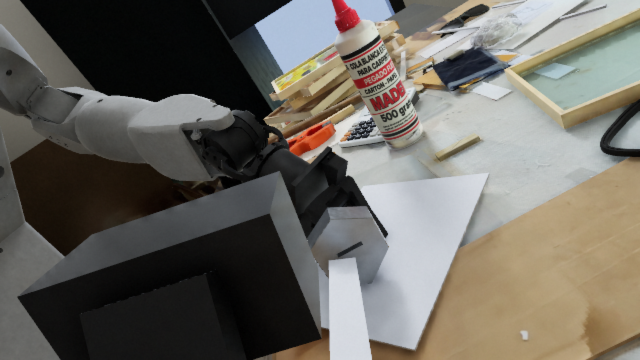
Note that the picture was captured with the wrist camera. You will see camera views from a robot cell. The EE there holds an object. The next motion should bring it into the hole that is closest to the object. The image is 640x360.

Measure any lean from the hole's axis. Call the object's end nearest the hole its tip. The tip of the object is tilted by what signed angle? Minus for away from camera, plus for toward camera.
-10.6°
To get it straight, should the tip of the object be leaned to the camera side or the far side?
Lean it 10.6° to the camera side.
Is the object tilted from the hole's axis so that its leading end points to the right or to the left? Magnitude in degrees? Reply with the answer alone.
right, 4.7°
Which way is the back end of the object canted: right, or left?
It's canted left.
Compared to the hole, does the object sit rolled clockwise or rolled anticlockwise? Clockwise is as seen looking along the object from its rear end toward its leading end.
clockwise
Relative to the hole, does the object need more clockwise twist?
No.
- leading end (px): x=342, y=260
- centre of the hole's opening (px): x=349, y=249
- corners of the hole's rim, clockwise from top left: x=336, y=254, x=360, y=241, x=363, y=244, x=338, y=257
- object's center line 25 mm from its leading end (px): x=343, y=274
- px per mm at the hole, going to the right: 1.1
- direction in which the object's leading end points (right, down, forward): [0.02, -0.25, 0.97]
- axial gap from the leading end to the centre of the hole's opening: 13.1 mm
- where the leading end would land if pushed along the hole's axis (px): x=339, y=251
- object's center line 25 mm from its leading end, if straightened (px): x=347, y=278
